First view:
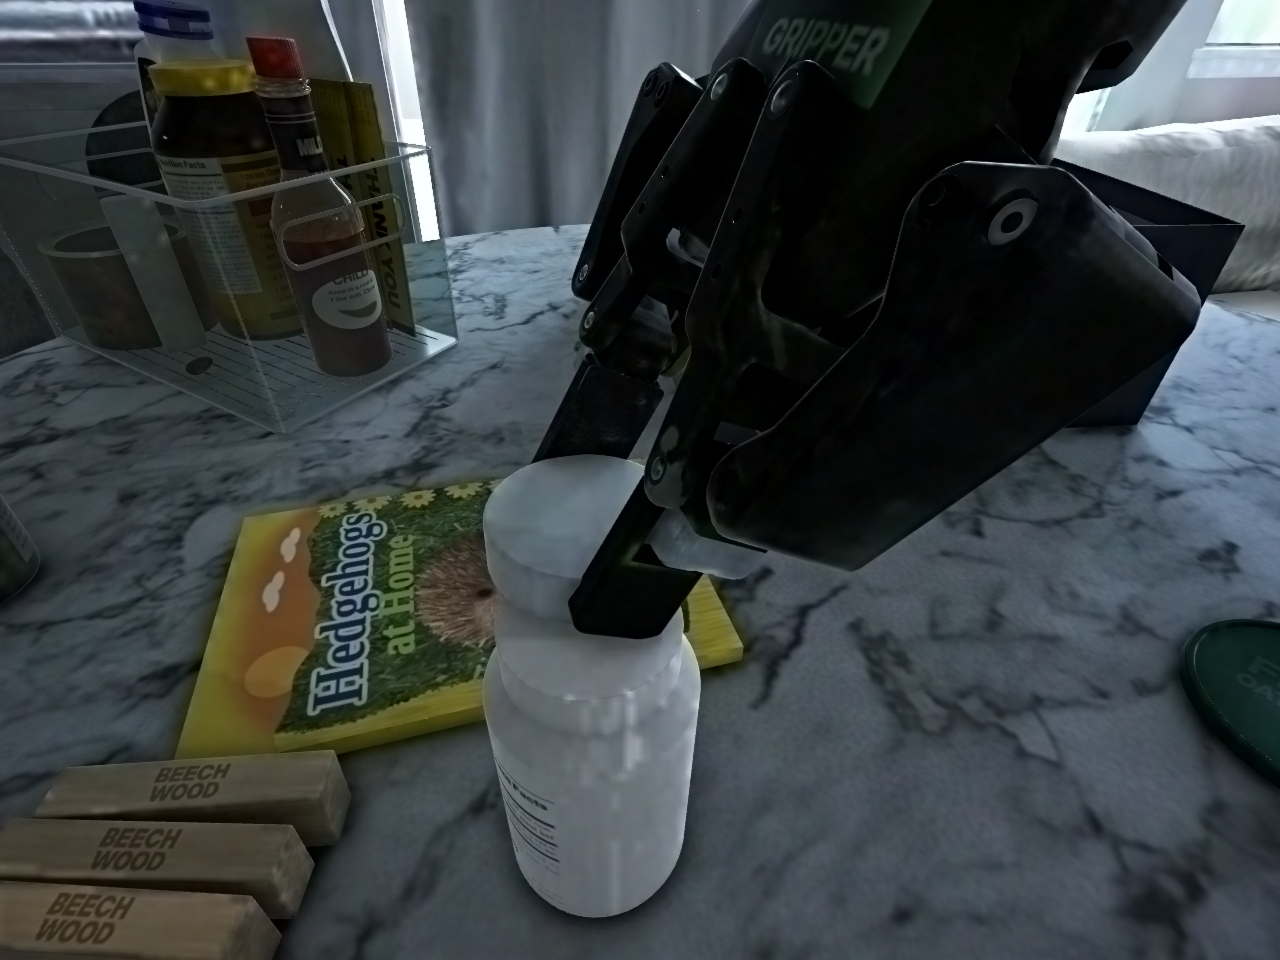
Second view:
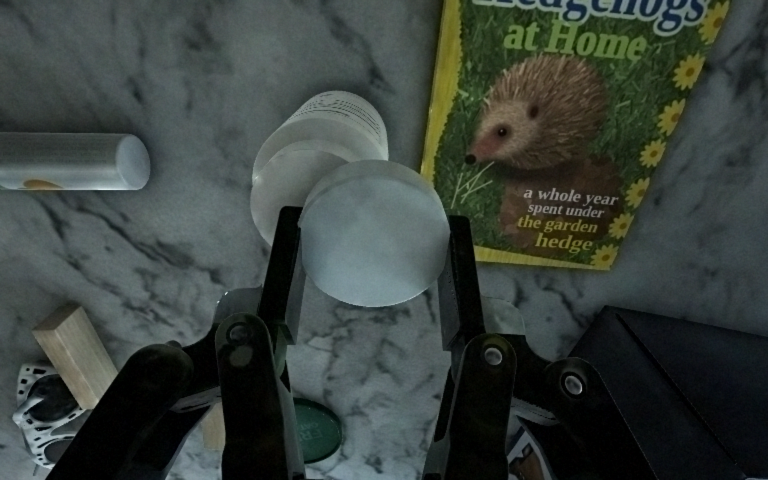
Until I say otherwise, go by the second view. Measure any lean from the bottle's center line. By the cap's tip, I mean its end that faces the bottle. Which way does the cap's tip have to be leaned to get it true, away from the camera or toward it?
Away
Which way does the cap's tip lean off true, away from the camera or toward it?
Toward
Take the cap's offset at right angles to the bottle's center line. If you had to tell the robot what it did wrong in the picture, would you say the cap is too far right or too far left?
I'd say it's too far right.
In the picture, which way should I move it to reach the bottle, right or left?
left
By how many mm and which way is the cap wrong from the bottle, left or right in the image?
20 mm right
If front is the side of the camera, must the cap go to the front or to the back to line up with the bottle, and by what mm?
To the front, 1 mm.
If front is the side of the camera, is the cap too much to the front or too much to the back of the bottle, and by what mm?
Too much to the back, 1 mm.
